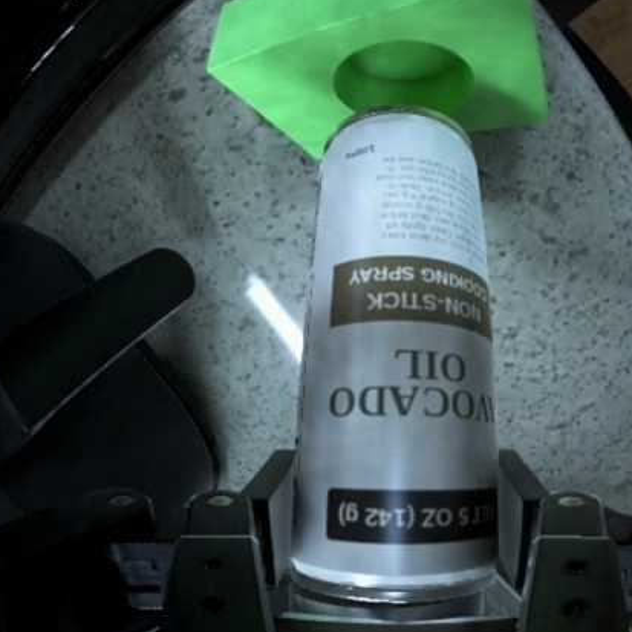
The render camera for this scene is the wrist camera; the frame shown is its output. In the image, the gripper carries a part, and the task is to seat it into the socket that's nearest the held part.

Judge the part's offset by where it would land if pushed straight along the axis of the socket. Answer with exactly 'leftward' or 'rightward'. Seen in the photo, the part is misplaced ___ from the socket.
leftward
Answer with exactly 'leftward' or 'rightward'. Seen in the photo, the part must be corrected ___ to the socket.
rightward
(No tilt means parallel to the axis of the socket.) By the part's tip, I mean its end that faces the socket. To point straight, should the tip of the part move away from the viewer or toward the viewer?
toward
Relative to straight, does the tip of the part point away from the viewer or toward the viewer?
away
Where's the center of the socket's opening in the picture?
(403, 86)
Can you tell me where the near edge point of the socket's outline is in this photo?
(403, 39)
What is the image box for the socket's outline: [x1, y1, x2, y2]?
[332, 40, 475, 122]
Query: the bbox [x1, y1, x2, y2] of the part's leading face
[323, 103, 473, 200]
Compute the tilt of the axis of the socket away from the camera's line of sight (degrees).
54 deg
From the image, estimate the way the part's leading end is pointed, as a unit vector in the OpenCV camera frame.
[0.02, -0.91, 0.41]
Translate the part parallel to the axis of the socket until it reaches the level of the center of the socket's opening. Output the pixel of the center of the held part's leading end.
(397, 82)
